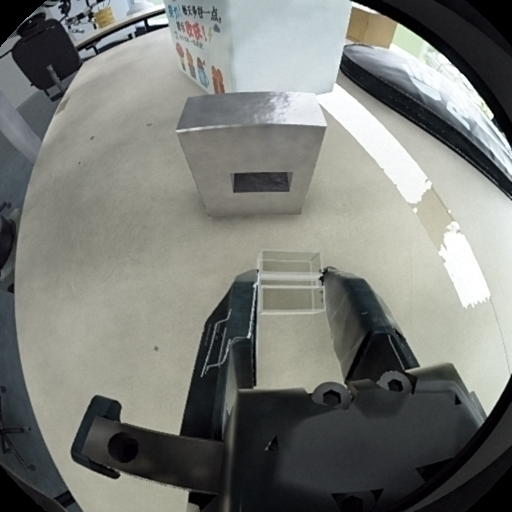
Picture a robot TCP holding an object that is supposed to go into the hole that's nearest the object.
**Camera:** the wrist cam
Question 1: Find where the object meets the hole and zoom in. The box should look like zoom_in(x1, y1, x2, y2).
zoom_in(170, 140, 410, 380)
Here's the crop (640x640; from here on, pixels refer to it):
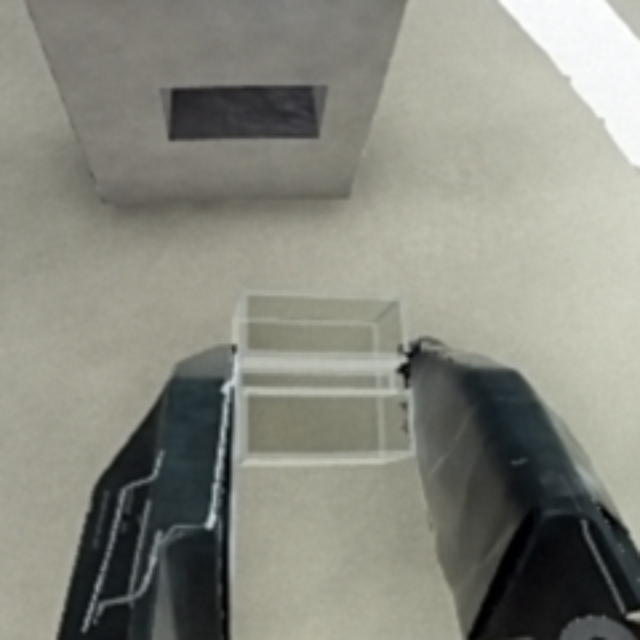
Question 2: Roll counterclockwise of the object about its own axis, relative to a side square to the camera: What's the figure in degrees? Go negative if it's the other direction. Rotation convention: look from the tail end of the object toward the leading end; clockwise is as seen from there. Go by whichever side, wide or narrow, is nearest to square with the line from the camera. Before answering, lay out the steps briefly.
Across its leading end, its midline runs from x=235, y=304 to x=389, y=309
Square to the camera, that would run from x=236, y=310 to x=394, y=303
So it's rolled about 14° clockwise
So: -14
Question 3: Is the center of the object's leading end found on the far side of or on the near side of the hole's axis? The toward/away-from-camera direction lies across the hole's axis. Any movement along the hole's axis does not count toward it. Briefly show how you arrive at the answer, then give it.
Leading end at x=315, y=306, hole at x=244, y=113
Gap along the axis ≈ 35.2 mm
Pushed straight in, it lands at x=302, y=145
Its miss has a component of 35.3 px to the far side
Scale that way ≈ 2.99 px/mm
Offset = 35.3 / 2.99 = 11.8 mm
So: Far side
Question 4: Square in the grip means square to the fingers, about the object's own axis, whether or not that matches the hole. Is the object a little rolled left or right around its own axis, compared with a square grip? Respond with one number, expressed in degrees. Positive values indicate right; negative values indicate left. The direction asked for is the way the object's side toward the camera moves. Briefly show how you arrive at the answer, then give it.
Across its leading end, its midline runs from x=235, y=304 to x=389, y=309
Square in the fingers, that would run from x=235, y=306 to x=392, y=306
So it's rolled about 6° right
So: 6
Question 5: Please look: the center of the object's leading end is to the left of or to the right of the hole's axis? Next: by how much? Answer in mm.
11.1 mm right
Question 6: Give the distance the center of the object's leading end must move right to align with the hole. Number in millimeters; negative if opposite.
-11.1
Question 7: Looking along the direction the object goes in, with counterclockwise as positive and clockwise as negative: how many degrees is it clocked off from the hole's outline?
-6°
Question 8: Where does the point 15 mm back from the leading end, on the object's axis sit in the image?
x=318, y=388
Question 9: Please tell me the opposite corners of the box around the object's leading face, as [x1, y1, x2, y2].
[231, 289, 404, 321]
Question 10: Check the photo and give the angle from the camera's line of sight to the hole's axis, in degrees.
52
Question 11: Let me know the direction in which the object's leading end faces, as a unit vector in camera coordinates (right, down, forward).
[0.00, -0.95, 0.32]
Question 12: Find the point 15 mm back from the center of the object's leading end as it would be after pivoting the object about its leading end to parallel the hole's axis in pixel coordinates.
x=319, y=388
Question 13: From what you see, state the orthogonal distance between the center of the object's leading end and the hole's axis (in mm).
16.2
